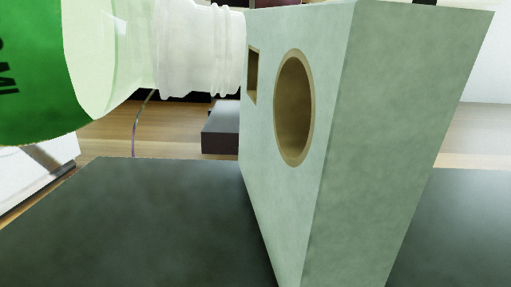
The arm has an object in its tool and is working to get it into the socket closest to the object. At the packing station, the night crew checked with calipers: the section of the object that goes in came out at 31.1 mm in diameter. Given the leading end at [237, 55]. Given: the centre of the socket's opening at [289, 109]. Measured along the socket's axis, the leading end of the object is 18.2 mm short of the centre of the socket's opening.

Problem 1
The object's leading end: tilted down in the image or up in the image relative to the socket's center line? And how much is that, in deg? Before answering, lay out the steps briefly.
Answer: Leading end at [237, 55]
50 mm back along its center line: [59, 32]
If it were straight, that would be at [63, 49]
The difference has a component of 17.0 px up in the image
At about 3.84 px/mm, that's 17.0 / 3.84 = 4.4 mm
Its back end leans asin(4.4 / 50) = 5° that way, so its leading end points down in the image
Final answer: down, 5 deg
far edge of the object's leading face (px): [231, 58]
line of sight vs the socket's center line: 70 deg
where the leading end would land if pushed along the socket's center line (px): [290, 57]
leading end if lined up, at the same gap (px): [238, 110]
